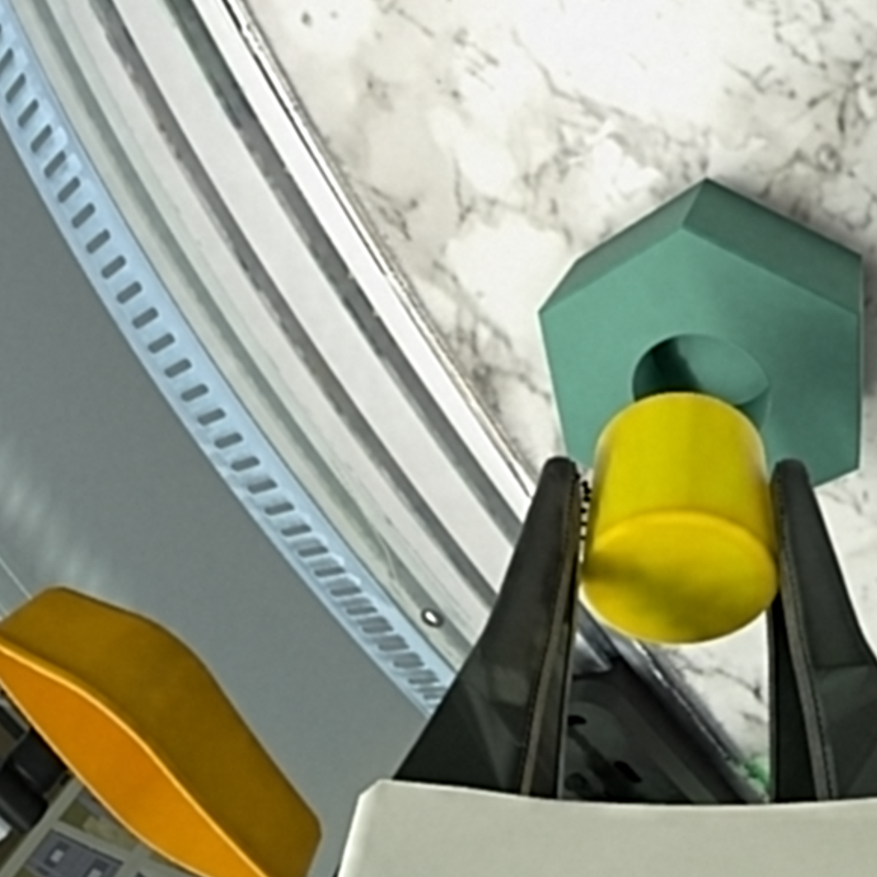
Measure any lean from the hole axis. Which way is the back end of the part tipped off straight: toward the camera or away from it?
The back end is tipped toward the camera.
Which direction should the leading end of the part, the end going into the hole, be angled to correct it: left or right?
right
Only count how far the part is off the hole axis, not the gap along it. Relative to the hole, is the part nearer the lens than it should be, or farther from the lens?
Nearer
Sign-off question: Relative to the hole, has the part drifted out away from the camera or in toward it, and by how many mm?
In toward the camera, 12.0 mm
